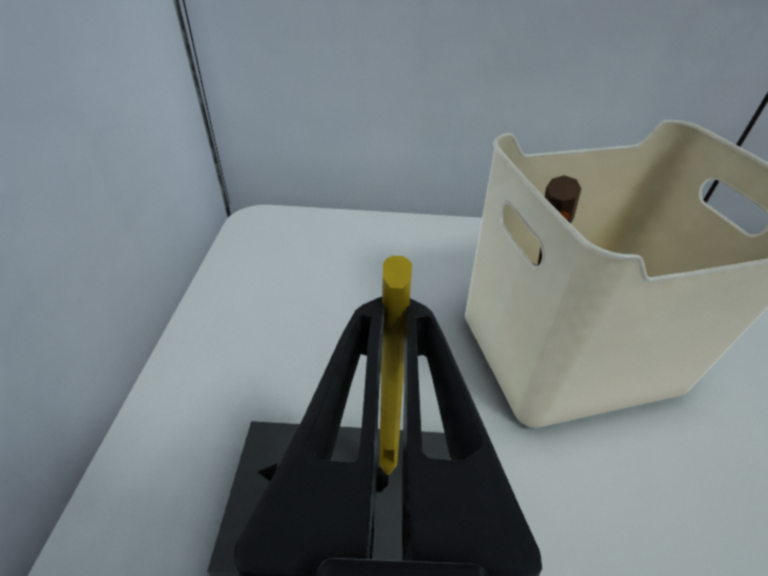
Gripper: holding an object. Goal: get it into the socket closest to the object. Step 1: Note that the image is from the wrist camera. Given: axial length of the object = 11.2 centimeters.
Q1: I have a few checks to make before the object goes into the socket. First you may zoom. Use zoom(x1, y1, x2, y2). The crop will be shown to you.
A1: zoom(330, 420, 430, 520)
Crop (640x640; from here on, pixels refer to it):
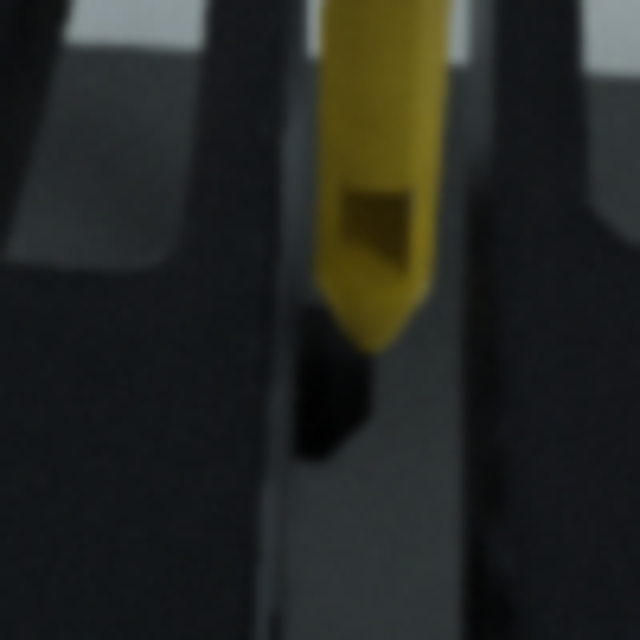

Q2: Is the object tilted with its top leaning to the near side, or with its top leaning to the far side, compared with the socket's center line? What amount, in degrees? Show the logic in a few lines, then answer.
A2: Leading end at (370, 333)
30 mm back along its center line: (381, 100)
If it were straight, that would be at (391, 95)
The difference has a component of 4.7 px to the near side
At about 16.16 px/mm, that's 4.7 / 16.16 = 0.3 mm
Its top leans asin(0.3 / 30) = 1° that way, so its leading end points to the far side
So: 1 deg to the near side

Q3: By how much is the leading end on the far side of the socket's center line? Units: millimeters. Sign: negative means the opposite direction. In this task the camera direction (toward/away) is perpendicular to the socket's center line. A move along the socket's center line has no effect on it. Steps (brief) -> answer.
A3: Leading end at (370, 333), socket at (295, 379)
Gap along the axis ≈ 7.9 mm
Pushed straight in, it lands at (366, 387)
Its miss has a component of 2.1 px to the near side
Scale that way ≈ 15.06 px/mm
Offset = 2.1 / 15.06 = 0.1 mm
So: -0.1

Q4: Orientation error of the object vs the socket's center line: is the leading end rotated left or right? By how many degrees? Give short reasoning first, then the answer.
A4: Leading end at (370, 333)
30 mm back along its center line: (381, 100)
If it were straight, that would be at (391, 95)
The difference has a component of 9.4 px left
At about 17.56 px/mm, that's 9.4 / 17.56 = 0.5 mm
Its top leans asin(0.5 / 30) = 1° that way, so its leading end points right
So: 1 deg right

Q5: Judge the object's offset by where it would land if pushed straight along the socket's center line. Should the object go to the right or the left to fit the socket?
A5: It should go to the left.
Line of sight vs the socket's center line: 24 deg
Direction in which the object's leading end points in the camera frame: [-0.01, 0.73, 0.69]
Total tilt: 1 deg
